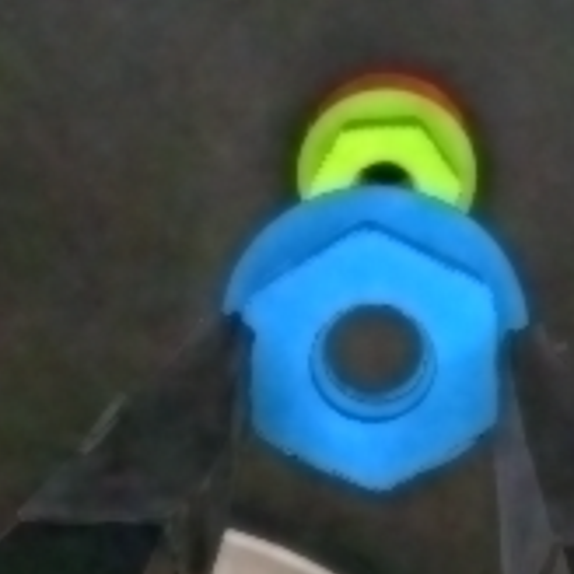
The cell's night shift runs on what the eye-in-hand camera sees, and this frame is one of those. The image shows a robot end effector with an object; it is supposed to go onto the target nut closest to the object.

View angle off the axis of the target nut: 17°
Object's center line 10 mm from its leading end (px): x=373, y=356
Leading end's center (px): x=374, y=334
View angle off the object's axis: 13°
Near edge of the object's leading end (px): x=389, y=184
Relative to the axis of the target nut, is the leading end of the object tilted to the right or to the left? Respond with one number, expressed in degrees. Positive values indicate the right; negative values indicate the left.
-1
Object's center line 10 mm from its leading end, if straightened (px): x=370, y=373
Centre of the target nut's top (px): x=384, y=195
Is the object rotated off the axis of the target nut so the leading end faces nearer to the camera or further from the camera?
Further
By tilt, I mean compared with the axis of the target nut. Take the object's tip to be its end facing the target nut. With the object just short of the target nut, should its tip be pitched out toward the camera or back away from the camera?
Out toward the camera
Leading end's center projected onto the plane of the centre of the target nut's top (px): x=391, y=163
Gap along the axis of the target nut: 73.8 mm
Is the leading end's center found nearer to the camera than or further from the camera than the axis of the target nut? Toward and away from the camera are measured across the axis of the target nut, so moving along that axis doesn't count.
Nearer
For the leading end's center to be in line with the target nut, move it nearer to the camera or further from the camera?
Further
